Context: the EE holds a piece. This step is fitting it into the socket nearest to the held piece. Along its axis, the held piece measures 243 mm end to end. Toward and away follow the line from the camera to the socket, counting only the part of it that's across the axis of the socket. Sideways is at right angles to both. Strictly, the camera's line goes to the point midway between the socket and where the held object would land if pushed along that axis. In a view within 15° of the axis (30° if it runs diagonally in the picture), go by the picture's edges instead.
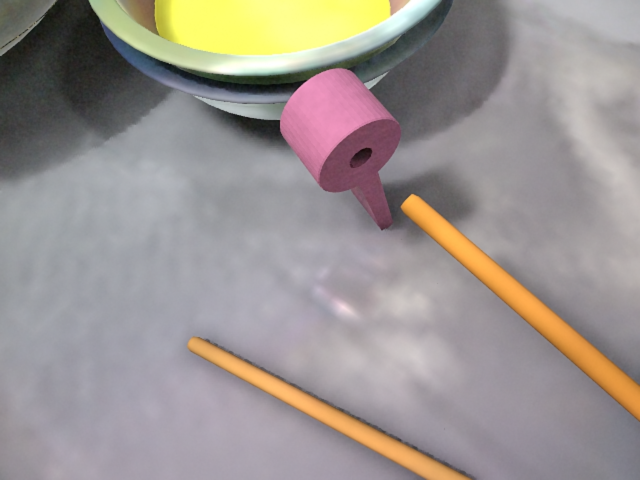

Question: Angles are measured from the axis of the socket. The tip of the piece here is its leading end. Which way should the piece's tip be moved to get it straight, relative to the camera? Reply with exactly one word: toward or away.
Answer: away
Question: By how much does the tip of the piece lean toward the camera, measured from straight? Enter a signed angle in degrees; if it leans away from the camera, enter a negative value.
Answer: 14°
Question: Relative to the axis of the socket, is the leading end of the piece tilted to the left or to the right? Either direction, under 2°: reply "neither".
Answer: Left
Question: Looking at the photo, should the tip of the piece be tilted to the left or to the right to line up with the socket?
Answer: To the right.
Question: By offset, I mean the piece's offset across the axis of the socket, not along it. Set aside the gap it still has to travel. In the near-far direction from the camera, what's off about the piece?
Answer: It's too near the camera.
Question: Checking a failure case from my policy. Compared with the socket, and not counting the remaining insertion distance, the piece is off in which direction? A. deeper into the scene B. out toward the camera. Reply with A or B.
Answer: B
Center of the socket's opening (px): (360, 158)
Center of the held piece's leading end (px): (406, 200)
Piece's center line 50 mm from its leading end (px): (542, 318)
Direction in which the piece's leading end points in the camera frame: [-0.71, -0.67, 0.20]
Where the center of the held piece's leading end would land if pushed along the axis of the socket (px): (361, 146)
